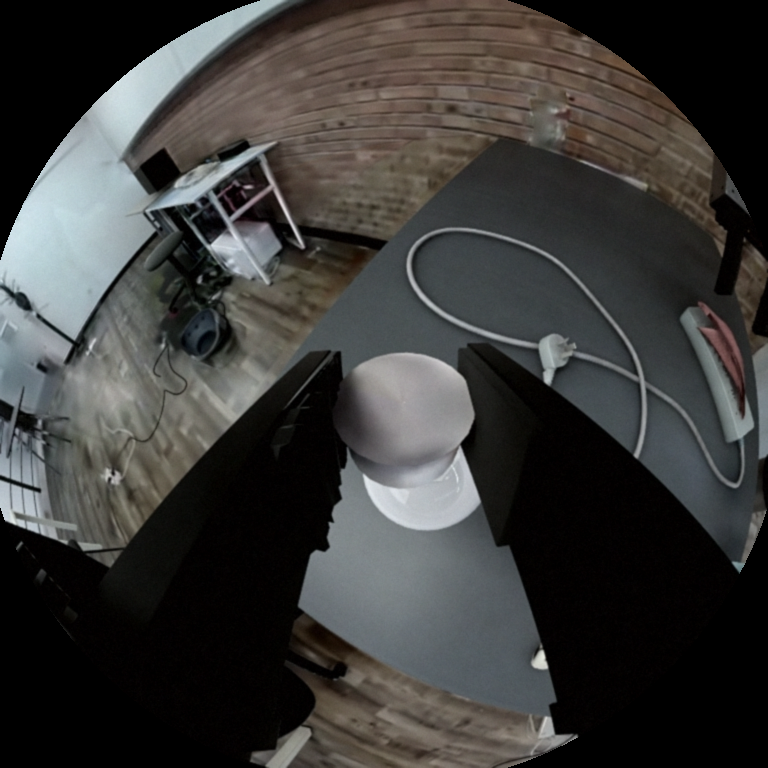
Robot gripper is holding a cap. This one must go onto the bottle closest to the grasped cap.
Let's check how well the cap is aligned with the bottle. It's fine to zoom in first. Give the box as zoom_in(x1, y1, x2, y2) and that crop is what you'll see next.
zoom_in(320, 320, 520, 520)
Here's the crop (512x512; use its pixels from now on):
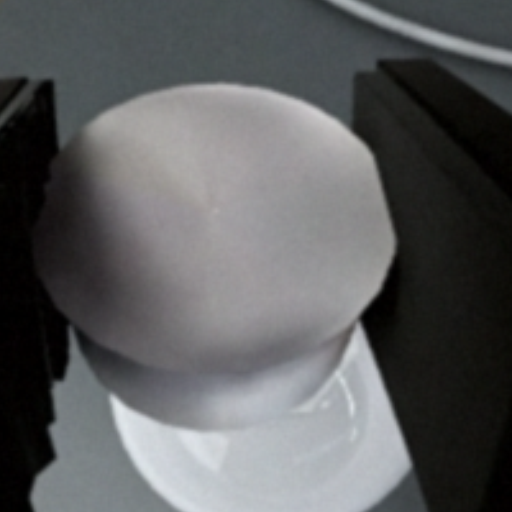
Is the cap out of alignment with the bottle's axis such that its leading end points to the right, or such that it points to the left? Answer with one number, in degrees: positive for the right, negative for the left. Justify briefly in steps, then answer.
Leading end at (213, 300)
10 mm back along its center line: (213, 247)
If it were straight, that would be at (203, 277)
The difference has a component of 10.1 px to the right
At about 10.06 px/mm, that's 10.1 / 10.06 = 1.0 mm
Its top leans asin(1.0 / 10) = 6° that way, so its leading end points to the left
Answer: -6
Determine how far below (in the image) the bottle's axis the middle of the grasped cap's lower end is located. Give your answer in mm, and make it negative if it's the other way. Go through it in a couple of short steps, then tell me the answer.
Leading end at (213, 300), bottle at (266, 327)
Gap along the axis ≈ 21.2 mm
Pushed straight on, it lands at (229, 333)
Its miss has a component of 4.3 px toward the bottom of the picture
Scale that way ≈ 7.0 px/mm
Offset = 4.3 / 7.0 = 0.6 mm
Answer: 0.6
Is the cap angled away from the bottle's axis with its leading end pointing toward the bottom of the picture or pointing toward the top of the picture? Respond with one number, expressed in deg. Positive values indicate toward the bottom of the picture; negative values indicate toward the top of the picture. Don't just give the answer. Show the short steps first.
Leading end at (213, 300)
10 mm back along its center line: (213, 247)
If it were straight, that would be at (203, 277)
The difference has a component of 31.7 px toward the top of the picture
At about 9.7 px/mm, that's 31.7 / 9.7 = 3.3 mm
Its top leans asin(3.3 / 10) = 19° that way, so its leading end points toward the bottom of the picture
Answer: 19
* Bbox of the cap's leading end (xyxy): [73, 192, 355, 432]
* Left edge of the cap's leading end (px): (73, 297)
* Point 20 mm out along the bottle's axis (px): (260, 294)
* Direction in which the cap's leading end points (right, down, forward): [0.06, 0.68, 0.73]
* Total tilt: 20°
